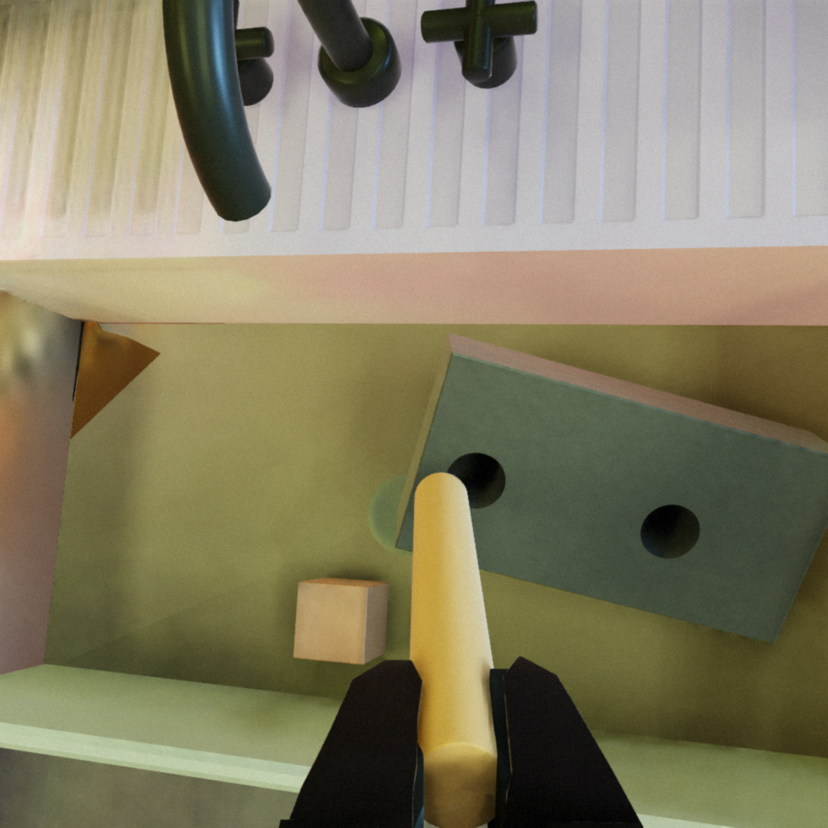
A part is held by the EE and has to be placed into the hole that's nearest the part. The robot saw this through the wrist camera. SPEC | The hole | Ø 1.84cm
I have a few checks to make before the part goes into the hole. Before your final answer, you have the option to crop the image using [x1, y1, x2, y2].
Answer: [340, 420, 550, 630]
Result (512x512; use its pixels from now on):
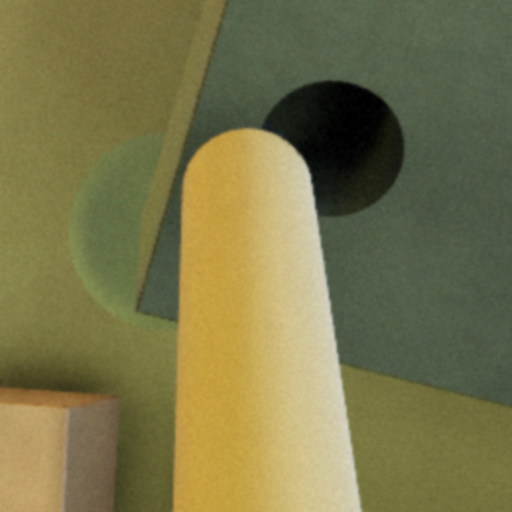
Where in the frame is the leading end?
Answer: (247, 188)
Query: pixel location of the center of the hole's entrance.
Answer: (331, 149)
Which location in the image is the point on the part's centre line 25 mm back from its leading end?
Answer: (254, 274)
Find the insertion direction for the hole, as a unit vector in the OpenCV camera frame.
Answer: [0.01, -0.28, 0.96]
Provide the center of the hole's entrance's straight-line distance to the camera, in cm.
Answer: 24.7 cm
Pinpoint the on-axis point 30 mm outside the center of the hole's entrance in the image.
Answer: (348, 246)
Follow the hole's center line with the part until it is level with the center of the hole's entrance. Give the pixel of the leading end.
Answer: (243, 133)
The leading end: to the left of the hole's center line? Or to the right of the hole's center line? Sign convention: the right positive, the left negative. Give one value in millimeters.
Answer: -10.6
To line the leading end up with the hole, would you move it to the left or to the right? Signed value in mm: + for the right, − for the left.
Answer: 10.6
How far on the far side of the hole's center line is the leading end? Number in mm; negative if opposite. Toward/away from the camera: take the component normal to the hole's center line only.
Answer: -3.4
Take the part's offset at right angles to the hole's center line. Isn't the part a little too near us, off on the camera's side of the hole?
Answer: Yes
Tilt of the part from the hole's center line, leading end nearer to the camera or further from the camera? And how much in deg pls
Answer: 1° further
